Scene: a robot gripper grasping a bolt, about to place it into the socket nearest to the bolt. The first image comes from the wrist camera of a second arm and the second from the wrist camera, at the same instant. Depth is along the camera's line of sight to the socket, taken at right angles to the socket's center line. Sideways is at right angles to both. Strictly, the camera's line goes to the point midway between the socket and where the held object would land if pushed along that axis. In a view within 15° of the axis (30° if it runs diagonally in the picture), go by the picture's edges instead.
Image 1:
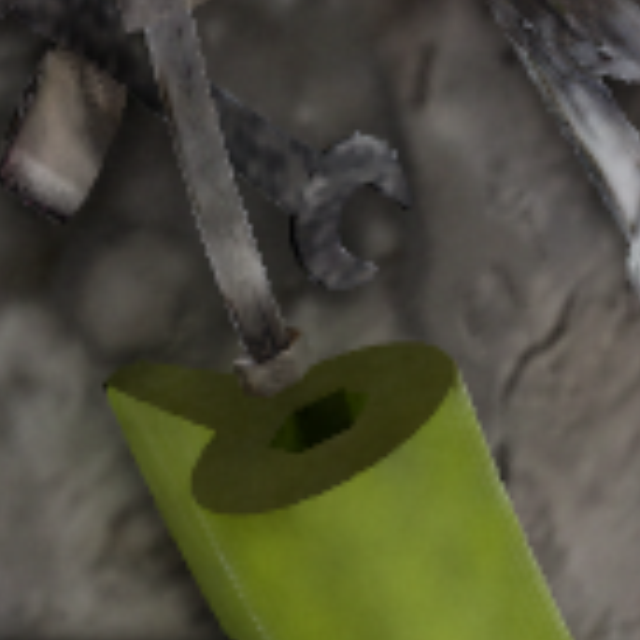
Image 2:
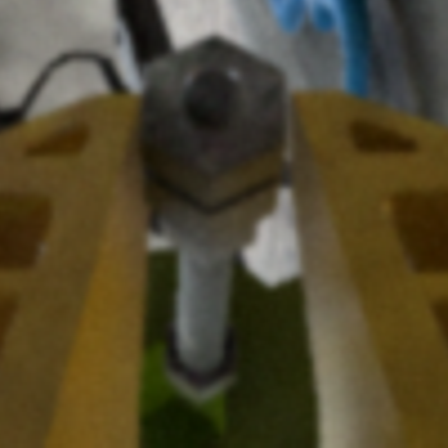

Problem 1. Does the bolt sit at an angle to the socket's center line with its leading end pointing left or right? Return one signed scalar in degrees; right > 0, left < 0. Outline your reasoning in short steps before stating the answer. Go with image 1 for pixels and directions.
Leading end at [279, 376]
30 mm back along its center line: [197, 140]
If it were straight, that would be at [202, 138]
The difference has a component of 5.3 px left
At about 7.8 px/mm, that's 5.3 / 7.8 = 0.7 mm
Its back end leans asin(0.7 / 30) = 1° that way, so its leading end points right
=> 1
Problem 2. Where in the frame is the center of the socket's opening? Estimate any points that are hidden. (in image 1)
[319, 420]
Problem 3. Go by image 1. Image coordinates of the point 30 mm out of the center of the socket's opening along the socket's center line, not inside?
[238, 185]
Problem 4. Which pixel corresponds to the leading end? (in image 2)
[200, 357]
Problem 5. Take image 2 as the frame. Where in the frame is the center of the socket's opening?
[176, 394]
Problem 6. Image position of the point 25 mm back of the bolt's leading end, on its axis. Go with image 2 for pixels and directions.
[204, 285]
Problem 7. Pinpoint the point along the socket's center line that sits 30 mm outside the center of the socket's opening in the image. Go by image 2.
[176, 319]
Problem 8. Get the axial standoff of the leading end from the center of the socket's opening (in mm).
6.1
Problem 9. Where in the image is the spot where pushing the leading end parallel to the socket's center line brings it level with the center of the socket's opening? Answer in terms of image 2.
[200, 371]
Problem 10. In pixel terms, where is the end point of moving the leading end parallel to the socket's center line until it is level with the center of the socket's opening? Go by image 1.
[297, 420]
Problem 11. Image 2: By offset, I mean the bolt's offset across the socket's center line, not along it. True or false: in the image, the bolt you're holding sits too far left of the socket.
False
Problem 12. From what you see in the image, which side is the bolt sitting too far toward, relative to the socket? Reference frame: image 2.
The right
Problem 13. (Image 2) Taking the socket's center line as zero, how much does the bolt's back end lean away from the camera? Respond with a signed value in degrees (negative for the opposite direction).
1
